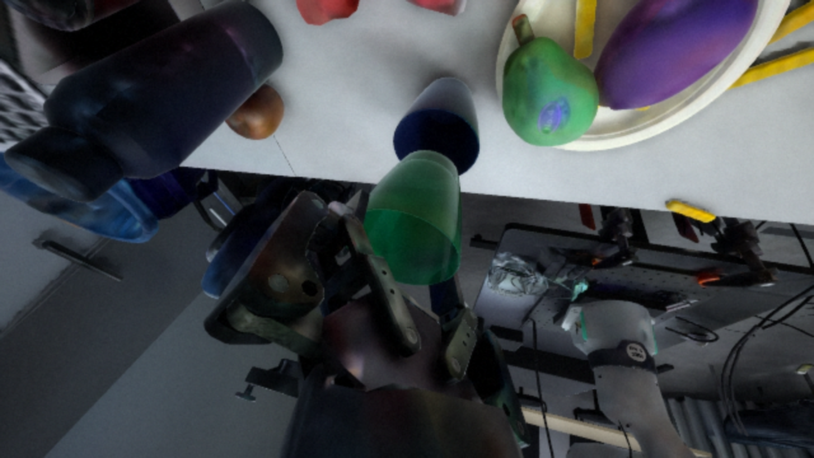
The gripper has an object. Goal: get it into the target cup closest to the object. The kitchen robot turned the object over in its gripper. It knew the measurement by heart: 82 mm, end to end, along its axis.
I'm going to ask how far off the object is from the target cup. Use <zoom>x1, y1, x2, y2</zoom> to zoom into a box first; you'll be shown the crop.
<zoom>330, 60, 560, 290</zoom>
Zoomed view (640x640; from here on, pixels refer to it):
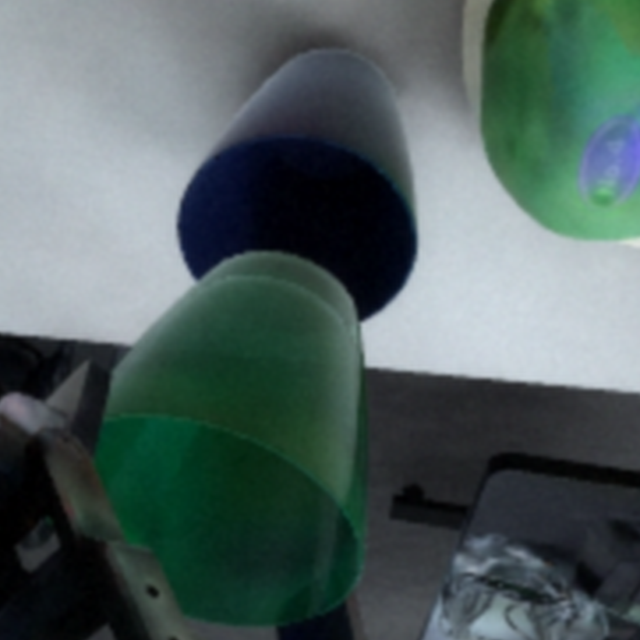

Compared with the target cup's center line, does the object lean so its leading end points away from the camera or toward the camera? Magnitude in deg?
away, 4°

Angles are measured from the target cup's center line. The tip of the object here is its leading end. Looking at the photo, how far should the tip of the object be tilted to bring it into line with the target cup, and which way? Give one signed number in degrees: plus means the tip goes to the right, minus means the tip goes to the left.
-3°

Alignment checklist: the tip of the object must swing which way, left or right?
left

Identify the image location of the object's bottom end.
(275, 323)

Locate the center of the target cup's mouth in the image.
(294, 245)

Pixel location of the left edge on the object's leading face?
(194, 298)

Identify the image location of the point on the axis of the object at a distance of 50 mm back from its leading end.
(233, 442)

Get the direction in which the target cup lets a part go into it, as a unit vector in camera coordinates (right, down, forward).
[0.23, -0.79, 0.57]

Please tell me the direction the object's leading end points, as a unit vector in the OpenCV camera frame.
[0.26, -0.73, 0.63]

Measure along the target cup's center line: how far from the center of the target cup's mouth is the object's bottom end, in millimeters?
37.0 mm

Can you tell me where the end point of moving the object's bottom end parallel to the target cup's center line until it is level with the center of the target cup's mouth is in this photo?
(296, 245)
